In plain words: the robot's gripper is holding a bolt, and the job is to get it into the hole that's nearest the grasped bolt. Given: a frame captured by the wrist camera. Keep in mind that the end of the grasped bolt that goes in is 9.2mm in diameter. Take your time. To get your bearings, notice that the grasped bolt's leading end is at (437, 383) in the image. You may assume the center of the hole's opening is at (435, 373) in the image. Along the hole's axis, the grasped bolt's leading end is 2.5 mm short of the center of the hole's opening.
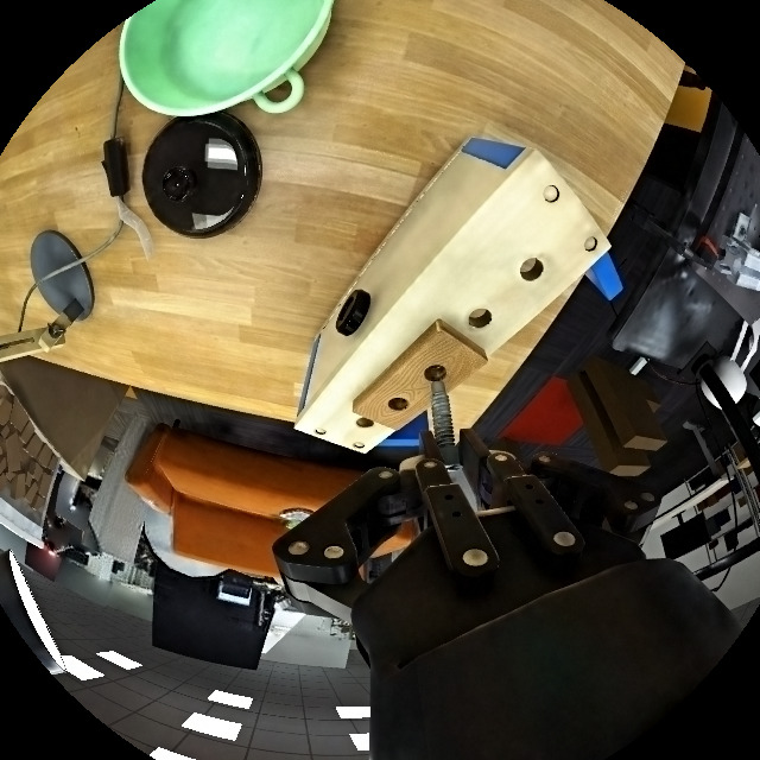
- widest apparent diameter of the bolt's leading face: 14 px
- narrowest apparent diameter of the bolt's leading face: 7 px
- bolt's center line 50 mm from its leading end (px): (447, 464)
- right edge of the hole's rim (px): (446, 371)
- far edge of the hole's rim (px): (436, 380)
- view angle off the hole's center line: 47°
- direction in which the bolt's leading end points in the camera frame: [-0.03, -0.87, 0.50]
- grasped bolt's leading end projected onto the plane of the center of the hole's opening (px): (437, 380)
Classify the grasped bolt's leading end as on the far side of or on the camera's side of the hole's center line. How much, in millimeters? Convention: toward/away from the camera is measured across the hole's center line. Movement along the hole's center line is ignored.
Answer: far side, 7 mm
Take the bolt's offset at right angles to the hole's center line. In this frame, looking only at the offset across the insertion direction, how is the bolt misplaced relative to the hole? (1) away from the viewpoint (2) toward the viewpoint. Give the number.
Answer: 1
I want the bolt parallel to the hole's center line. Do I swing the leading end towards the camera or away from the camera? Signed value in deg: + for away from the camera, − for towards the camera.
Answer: 13
